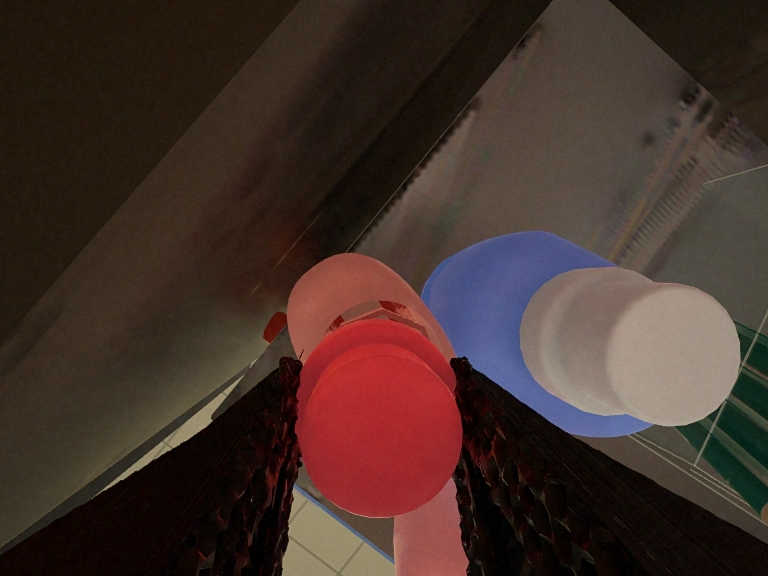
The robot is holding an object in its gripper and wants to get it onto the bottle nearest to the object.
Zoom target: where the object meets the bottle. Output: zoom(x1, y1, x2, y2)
zoom(200, 250, 470, 520)
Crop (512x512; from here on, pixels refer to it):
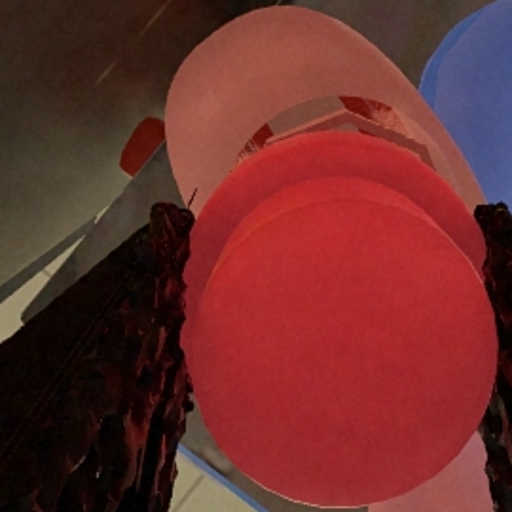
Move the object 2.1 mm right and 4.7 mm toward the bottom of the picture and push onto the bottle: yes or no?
No. That move goes the wrong way. Move the object 2.1 mm right and 4.7 mm toward the top of the picture. Then push it straight on.
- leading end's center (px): (332, 277)
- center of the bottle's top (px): (344, 225)
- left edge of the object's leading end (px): (184, 279)
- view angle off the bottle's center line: 12°
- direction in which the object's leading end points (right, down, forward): [-0.07, 0.01, 1.00]
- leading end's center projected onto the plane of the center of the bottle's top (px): (329, 260)
